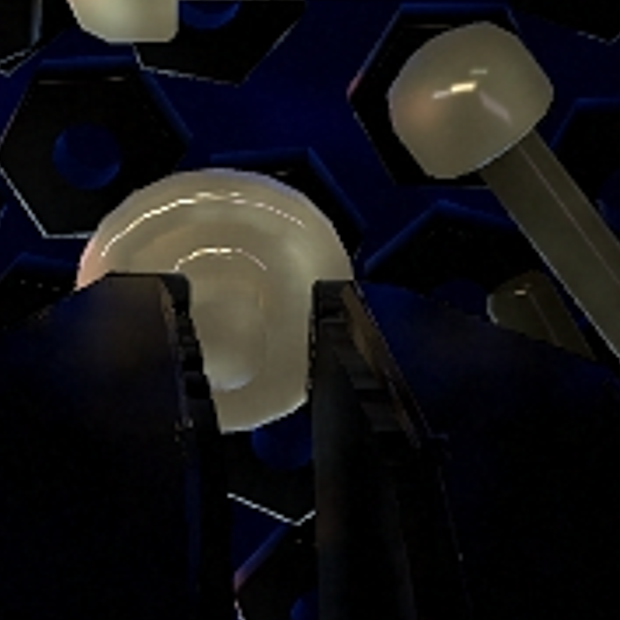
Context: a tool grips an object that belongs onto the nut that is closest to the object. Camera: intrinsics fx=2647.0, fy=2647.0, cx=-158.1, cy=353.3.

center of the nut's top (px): [264, 250]
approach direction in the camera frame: [0.21, -0.31, 0.93]
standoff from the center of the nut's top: 0.45 cm

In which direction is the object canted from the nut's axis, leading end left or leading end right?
left

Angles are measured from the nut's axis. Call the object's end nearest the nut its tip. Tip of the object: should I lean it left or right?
Right.
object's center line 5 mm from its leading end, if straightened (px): [202, 331]
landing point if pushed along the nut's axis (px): [221, 264]
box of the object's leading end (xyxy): [74, 167, 352, 416]
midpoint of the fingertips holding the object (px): [218, 356]
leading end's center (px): [212, 294]
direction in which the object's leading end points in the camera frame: [0.06, -0.46, 0.89]

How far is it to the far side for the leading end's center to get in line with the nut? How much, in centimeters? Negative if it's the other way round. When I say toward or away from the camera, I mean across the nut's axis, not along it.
-0.11

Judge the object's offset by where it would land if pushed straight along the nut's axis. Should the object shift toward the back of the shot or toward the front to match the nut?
Toward the front
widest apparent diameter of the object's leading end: 278 px
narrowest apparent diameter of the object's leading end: 245 px

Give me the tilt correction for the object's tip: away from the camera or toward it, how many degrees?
Away from the camera, 7°
